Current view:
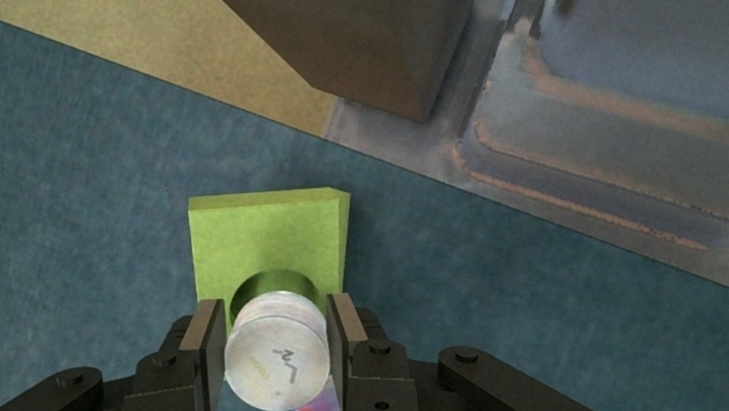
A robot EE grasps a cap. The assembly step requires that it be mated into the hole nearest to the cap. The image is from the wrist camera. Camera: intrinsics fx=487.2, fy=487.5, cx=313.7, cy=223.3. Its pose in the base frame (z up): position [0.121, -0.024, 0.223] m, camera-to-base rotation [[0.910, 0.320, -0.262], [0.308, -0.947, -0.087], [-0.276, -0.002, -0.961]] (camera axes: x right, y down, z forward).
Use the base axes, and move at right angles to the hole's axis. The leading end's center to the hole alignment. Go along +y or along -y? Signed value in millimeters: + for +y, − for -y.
1.7
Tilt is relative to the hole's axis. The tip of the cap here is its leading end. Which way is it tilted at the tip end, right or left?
right
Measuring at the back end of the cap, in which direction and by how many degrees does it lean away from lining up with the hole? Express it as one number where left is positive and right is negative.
+11°
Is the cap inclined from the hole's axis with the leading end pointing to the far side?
Yes
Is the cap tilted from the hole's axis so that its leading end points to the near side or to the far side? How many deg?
9 deg to the far side
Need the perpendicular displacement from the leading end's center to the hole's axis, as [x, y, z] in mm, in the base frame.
[-0.2, 1.7, 0.5]
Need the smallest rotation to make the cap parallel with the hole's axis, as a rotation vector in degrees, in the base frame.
[2, 14, 1]
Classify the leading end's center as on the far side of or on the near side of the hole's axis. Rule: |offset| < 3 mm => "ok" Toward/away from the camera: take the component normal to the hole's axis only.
ok
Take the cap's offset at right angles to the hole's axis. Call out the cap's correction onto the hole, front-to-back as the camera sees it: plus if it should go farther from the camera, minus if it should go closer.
-1.7 mm
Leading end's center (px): x=281, y=334
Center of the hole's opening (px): x=275, y=310
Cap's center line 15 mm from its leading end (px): x=277, y=355
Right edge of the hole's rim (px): x=319, y=296
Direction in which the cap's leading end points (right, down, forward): [0.00, -0.24, 0.97]
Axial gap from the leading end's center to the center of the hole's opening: 13.5 mm
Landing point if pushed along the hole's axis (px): x=275, y=314
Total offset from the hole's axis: 1.8 mm
